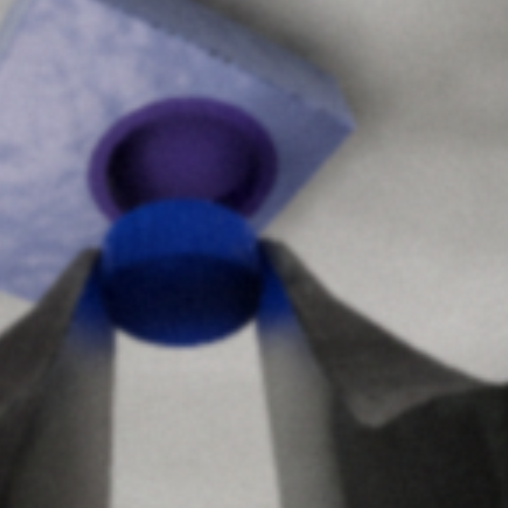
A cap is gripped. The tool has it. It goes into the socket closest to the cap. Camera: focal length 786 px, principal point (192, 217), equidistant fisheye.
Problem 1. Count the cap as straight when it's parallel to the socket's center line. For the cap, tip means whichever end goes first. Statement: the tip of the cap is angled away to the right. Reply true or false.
true

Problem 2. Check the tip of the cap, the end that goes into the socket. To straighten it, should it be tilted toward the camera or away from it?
Away from it

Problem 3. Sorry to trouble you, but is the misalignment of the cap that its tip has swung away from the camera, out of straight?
No

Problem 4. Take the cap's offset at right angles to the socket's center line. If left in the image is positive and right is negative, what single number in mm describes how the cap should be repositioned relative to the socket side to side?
-2.7 mm

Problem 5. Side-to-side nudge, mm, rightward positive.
2.7 mm

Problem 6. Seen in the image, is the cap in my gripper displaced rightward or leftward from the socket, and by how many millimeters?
Leftward, 2.7 mm
